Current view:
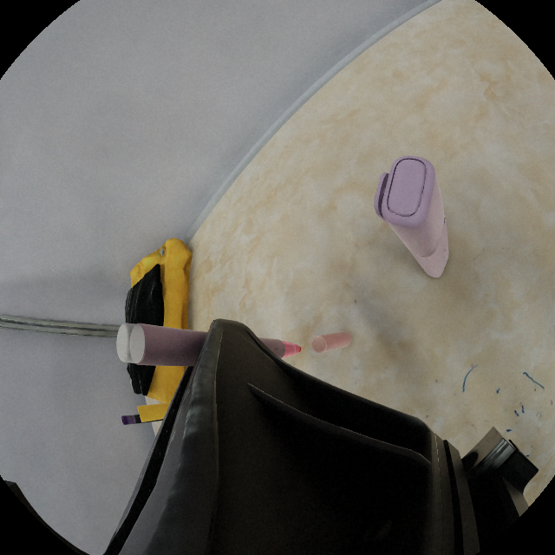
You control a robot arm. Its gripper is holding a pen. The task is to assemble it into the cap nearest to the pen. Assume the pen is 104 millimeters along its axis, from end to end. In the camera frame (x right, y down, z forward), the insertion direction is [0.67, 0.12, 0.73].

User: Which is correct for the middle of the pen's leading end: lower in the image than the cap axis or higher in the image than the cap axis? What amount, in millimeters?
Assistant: Lower, 0.5 mm
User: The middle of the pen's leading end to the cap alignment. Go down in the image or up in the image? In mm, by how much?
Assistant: Up, 0.5 mm
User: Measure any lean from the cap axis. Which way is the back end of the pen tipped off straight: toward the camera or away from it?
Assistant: The back end is tipped toward the camera.
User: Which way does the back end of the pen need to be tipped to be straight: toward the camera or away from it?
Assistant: The back end needs to be tipped away from the camera.
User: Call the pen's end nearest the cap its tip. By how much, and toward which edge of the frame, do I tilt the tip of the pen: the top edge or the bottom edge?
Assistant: 4° toward the top edge
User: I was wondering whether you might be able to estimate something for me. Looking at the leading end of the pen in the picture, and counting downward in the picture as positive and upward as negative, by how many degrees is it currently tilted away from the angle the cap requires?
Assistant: +4°
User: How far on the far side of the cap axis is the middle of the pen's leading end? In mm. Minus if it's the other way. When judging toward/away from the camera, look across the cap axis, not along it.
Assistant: -0.6
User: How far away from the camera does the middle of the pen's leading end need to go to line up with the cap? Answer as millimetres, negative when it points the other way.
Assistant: 0.6
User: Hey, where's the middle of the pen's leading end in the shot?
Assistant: [299, 349]
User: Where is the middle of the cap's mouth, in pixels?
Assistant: [318, 344]
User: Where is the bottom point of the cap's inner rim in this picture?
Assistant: [320, 352]
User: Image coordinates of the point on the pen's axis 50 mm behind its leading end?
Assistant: [246, 349]
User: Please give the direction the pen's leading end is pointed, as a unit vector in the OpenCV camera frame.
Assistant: [0.54, 0.24, 0.81]
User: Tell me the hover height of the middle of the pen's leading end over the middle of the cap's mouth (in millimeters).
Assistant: 23.0 mm
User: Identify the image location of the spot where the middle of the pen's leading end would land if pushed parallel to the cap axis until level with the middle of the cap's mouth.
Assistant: [319, 345]
